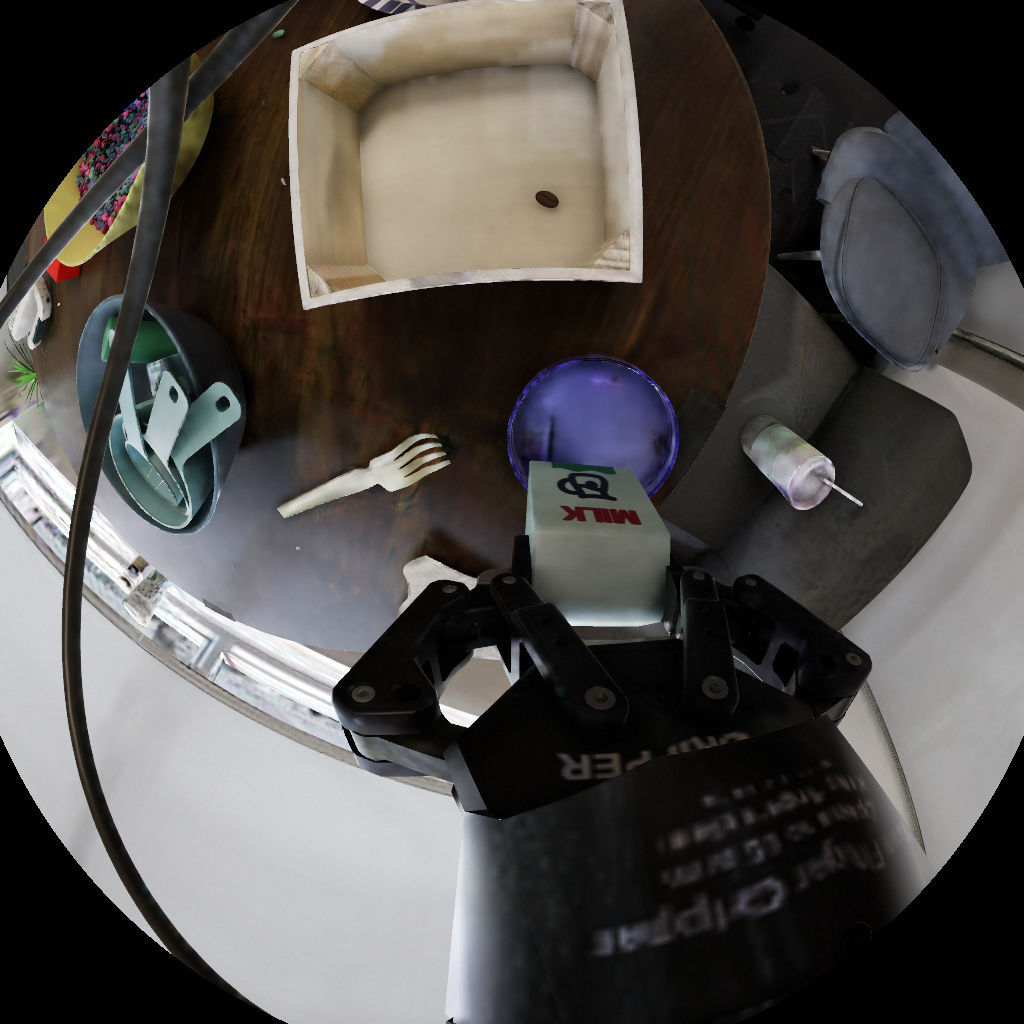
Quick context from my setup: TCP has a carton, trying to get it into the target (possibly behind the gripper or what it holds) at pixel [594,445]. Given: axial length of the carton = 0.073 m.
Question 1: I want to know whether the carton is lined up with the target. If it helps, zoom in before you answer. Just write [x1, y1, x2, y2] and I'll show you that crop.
[260, 330, 720, 790]
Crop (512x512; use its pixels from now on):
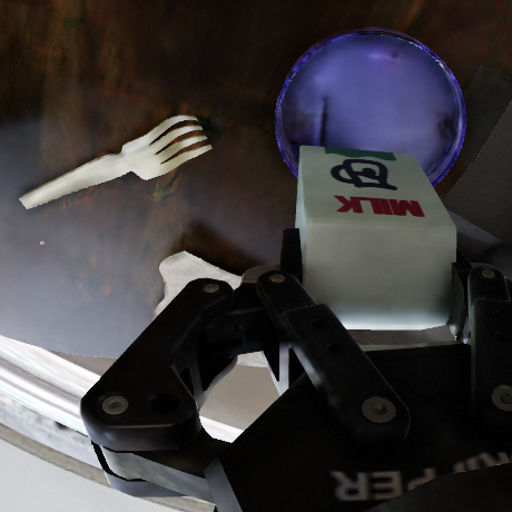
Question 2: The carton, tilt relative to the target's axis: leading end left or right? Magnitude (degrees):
Left, 4°
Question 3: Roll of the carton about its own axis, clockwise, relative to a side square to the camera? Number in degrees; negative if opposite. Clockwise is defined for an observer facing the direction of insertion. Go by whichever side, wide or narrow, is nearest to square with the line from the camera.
19
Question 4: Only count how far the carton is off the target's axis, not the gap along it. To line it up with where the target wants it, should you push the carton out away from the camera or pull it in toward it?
Pull in
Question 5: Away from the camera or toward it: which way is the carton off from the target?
away
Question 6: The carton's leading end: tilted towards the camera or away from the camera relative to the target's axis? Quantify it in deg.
Away, 1°
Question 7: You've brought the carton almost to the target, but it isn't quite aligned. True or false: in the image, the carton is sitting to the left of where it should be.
True
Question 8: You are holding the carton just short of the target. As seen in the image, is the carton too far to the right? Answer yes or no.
No
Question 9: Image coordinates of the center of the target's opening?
x=372, y=128
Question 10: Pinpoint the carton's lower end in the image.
x=352, y=198
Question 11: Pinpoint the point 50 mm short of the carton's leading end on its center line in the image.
x=367, y=271
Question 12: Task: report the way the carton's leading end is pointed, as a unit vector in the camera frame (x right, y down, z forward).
[0.03, -0.54, 0.84]
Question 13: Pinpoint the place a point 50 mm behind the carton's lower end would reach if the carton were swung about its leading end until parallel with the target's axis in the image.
x=358, y=275
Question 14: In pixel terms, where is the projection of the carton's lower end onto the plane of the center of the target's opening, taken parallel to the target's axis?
x=349, y=169
